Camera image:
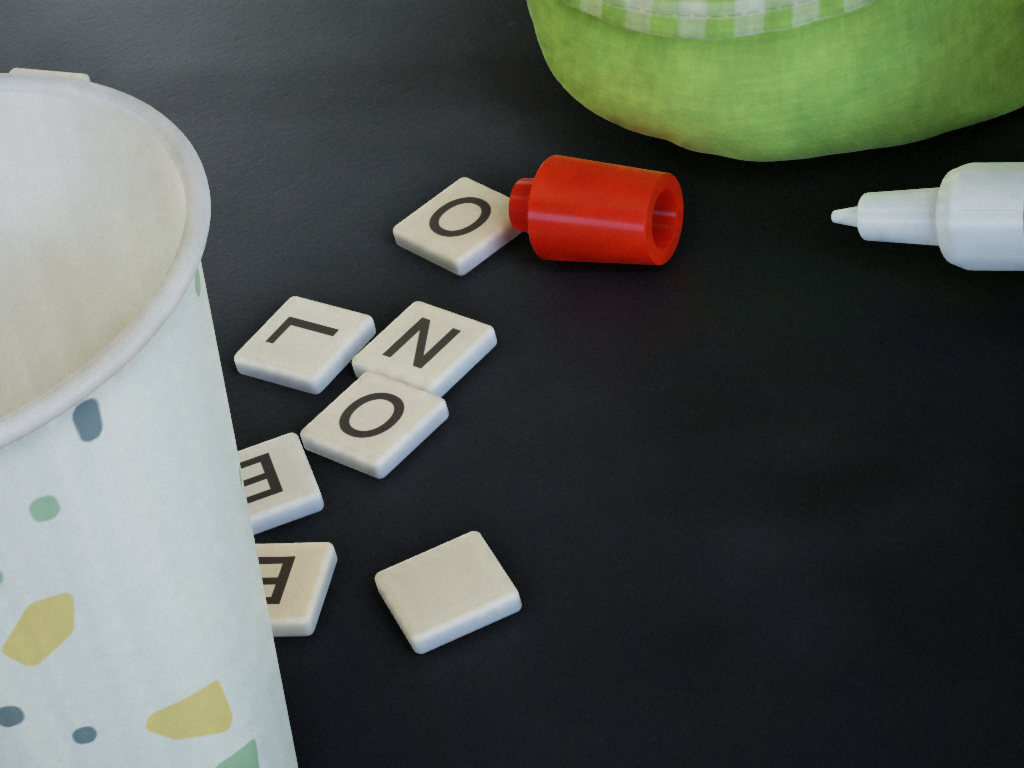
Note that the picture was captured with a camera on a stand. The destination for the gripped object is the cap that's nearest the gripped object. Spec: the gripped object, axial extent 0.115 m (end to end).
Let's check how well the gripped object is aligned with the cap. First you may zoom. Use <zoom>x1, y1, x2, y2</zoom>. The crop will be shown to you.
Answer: <zoom>574, 10, 1024, 460</zoom>
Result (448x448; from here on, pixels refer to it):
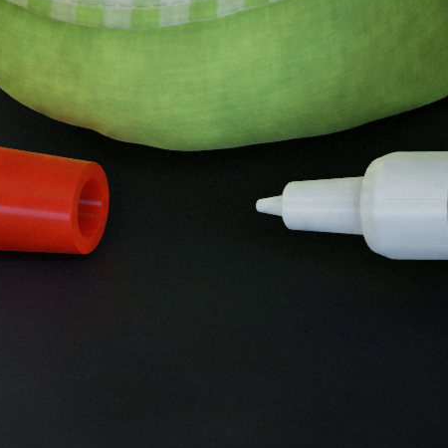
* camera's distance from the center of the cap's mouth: 60.8 cm
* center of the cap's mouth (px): [90, 208]
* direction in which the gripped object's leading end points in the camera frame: [-0.86, -0.02, 0.51]
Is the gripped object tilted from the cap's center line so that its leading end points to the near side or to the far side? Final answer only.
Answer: far side
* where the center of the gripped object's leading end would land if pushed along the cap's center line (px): [92, 189]
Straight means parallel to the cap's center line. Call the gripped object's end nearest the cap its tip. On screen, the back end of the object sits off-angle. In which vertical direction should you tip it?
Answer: Down
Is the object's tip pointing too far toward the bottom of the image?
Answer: Yes
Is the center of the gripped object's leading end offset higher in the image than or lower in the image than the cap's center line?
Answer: higher
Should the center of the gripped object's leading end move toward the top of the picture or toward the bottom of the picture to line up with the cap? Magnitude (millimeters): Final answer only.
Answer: 3 mm down
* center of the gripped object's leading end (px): [257, 205]
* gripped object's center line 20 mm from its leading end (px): [366, 205]
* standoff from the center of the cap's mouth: 31 mm
